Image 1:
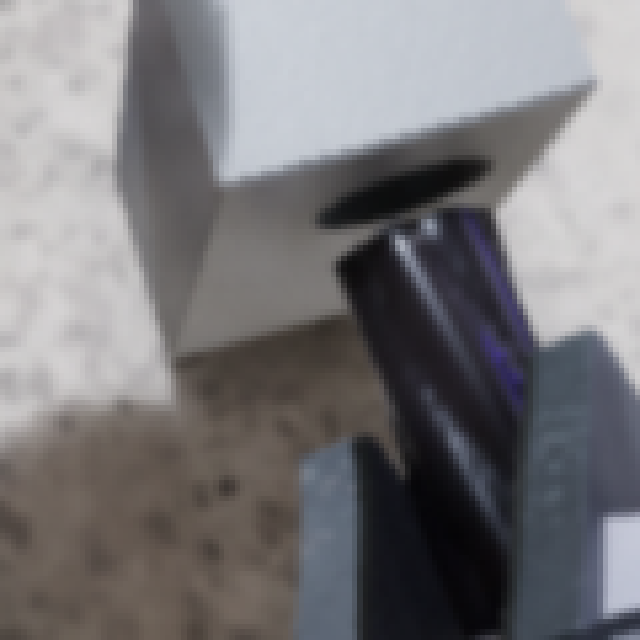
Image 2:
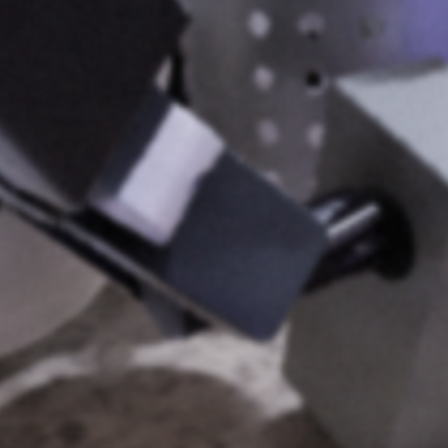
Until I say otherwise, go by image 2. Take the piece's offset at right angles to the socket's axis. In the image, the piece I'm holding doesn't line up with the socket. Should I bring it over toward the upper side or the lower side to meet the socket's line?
lower
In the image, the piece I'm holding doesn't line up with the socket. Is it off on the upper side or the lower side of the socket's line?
upper
